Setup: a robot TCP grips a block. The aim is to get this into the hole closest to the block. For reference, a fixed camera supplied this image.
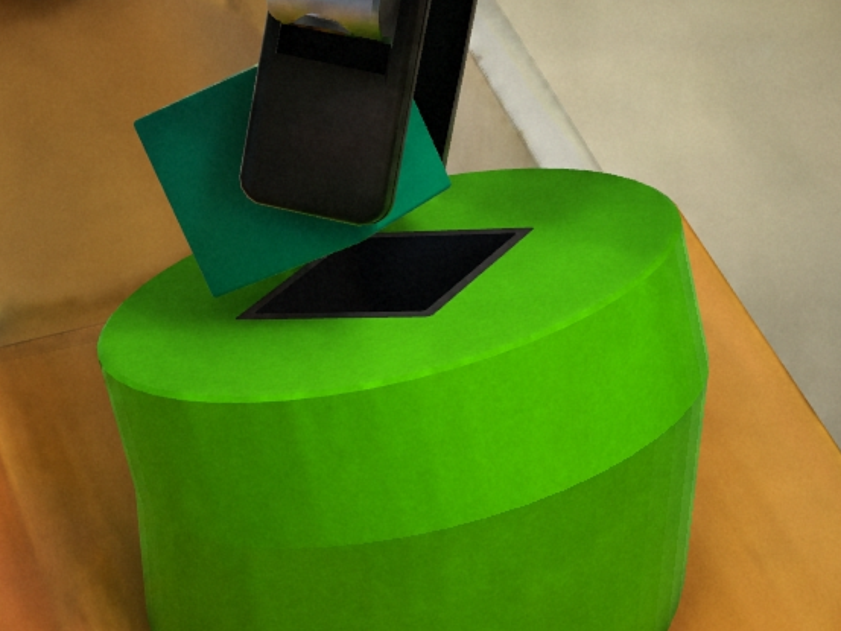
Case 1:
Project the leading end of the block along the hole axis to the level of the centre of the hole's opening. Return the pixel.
(344, 285)
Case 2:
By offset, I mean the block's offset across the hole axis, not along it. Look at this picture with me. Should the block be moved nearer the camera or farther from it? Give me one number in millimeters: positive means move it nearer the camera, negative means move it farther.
-1.1 mm
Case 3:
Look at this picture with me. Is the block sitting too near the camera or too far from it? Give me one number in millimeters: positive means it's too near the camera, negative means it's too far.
+1.1 mm
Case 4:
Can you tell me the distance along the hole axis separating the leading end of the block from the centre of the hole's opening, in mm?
7.1
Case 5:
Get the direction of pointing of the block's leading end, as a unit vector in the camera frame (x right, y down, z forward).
[0.41, 0.90, 0.12]
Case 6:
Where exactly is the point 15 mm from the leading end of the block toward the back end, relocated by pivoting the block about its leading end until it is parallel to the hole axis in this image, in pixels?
(311, 149)
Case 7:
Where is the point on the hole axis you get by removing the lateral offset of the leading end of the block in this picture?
(375, 230)
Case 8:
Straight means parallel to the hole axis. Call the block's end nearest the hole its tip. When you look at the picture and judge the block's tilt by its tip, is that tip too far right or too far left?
The tip is too far right.
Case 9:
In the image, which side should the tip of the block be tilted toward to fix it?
Left
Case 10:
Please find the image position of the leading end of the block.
(334, 242)
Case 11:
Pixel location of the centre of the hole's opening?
(386, 273)
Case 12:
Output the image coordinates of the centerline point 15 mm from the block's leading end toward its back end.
(293, 151)
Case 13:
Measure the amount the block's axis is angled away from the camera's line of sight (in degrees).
85.4
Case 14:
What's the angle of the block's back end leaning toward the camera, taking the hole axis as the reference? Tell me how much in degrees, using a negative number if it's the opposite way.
-12.9
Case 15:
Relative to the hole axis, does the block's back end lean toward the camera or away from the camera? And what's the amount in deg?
12.9° away
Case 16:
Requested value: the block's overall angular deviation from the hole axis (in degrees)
16.8
